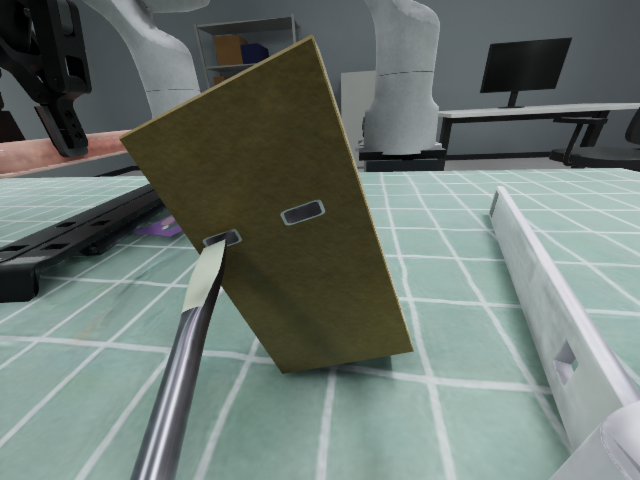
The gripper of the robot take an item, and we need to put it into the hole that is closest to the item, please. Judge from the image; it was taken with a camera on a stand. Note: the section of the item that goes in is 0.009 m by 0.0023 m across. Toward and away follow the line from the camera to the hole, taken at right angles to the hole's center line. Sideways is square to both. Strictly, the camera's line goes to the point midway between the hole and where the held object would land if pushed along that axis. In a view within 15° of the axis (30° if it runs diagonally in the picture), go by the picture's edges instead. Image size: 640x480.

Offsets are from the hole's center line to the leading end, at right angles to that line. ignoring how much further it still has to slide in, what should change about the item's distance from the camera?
make it closer
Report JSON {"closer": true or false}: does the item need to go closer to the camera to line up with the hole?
{"closer": true}
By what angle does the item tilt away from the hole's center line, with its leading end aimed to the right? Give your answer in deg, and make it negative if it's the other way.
-16.6
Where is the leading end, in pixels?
[215, 244]
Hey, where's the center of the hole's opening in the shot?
[222, 240]
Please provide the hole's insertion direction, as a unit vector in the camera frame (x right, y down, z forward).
[0.09, -0.47, 0.88]
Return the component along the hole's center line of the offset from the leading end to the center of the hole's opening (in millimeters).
2.3
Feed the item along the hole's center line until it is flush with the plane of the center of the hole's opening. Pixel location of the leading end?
[218, 241]
